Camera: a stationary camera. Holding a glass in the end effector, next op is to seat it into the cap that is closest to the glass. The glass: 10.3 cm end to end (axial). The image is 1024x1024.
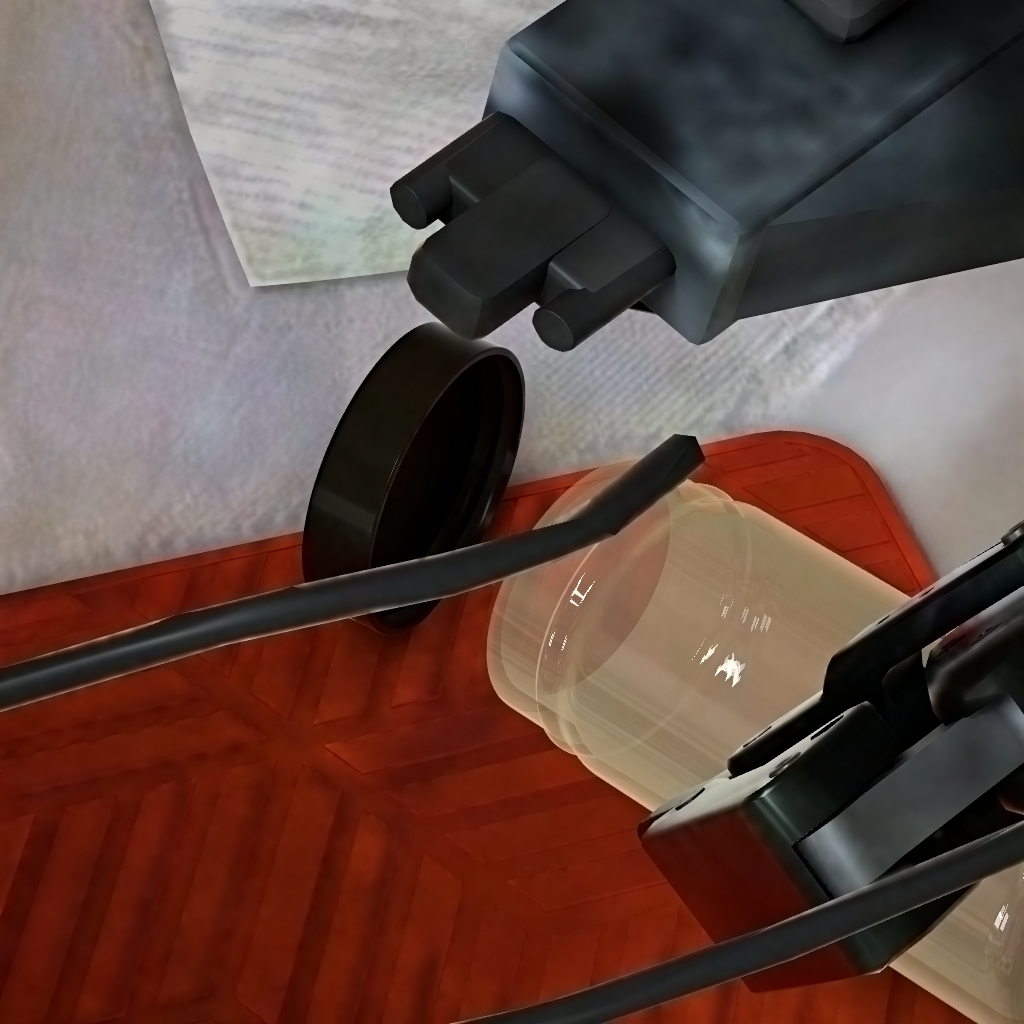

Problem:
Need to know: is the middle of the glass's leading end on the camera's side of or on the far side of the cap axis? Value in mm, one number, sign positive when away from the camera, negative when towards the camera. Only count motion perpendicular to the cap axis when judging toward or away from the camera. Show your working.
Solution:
Leading end at (586, 585), cap at (447, 492)
Gap along the axis ≈ 28.4 mm
Pushed straight in, it lands at (430, 516)
Its miss has a component of 6.0 px towards the camera
Scale that way ≈ 2.25 px/mm
Offset = 6.0 / 2.25 = 2.7 mm
So: -2.7
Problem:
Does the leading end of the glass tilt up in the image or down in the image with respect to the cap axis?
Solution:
Up
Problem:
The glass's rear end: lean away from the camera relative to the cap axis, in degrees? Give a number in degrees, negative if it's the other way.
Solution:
-13
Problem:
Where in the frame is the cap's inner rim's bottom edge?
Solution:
(387, 629)
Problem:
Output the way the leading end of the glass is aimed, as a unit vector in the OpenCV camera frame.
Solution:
[-0.72, -0.44, 0.54]
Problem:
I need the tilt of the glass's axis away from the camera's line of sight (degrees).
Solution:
59
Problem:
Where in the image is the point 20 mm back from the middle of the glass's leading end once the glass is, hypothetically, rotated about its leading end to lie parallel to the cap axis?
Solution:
(699, 634)
